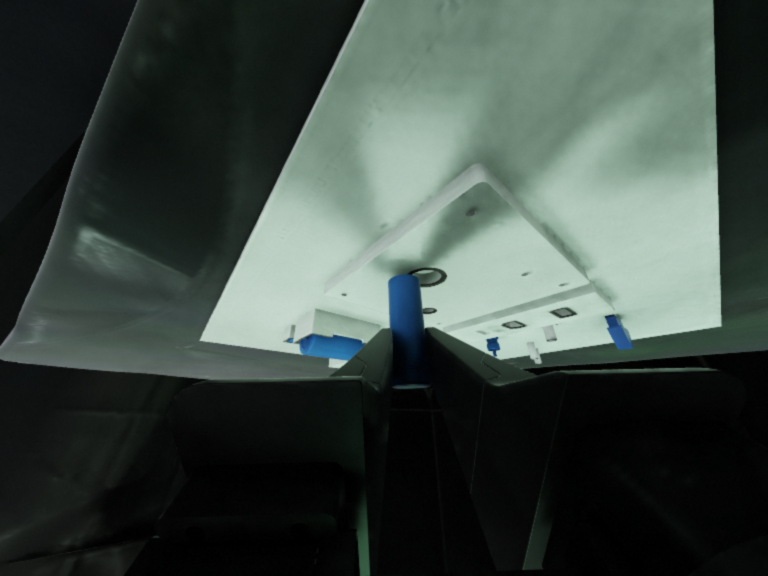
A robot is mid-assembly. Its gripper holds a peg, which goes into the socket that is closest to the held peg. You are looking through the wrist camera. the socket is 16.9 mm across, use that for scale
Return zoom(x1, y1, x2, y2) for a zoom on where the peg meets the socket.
zoom(290, 180, 510, 400)
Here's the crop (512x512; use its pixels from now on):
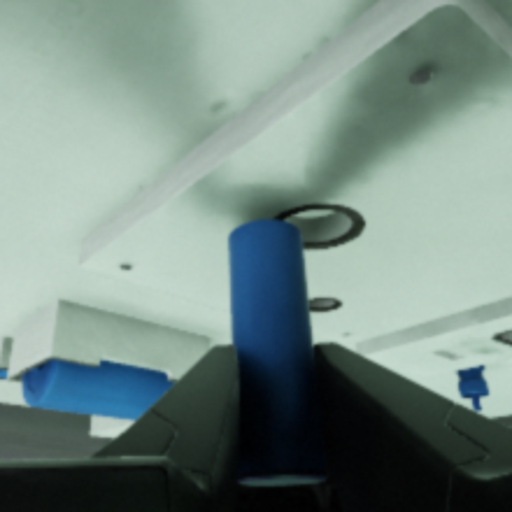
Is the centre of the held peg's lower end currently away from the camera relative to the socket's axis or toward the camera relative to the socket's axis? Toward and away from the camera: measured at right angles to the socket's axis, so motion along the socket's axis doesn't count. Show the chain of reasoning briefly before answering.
Leading end at (264, 236), socket at (315, 228)
Gap along the axis ≈ 6.1 mm
Pushed straight in, it lands at (263, 211)
Its miss has a component of 20.3 px toward the camera
Scale that way ≈ 2.18 px/mm
Offset = 20.3 / 2.18 = 9.3 mm
Answer: Toward
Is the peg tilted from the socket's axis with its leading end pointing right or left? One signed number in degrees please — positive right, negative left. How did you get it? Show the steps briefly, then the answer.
Leading end at (264, 236)
30 mm back along its center line: (274, 373)
If it were straight, that would be at (270, 373)
The difference has a component of 4.2 px right
At about 5.21 px/mm, that's 4.2 / 5.21 = 0.8 mm
Its rear end leans asin(0.8 / 30) = 2° that way, so its leading end points left
Answer: -2
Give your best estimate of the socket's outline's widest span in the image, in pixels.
75 px
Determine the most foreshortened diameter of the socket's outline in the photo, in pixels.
35 px
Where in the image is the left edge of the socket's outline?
(278, 231)
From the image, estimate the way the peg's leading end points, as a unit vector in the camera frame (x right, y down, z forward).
[-0.02, -0.89, 0.45]
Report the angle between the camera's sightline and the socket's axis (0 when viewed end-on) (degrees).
61°
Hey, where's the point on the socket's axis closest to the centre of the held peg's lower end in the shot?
(317, 252)
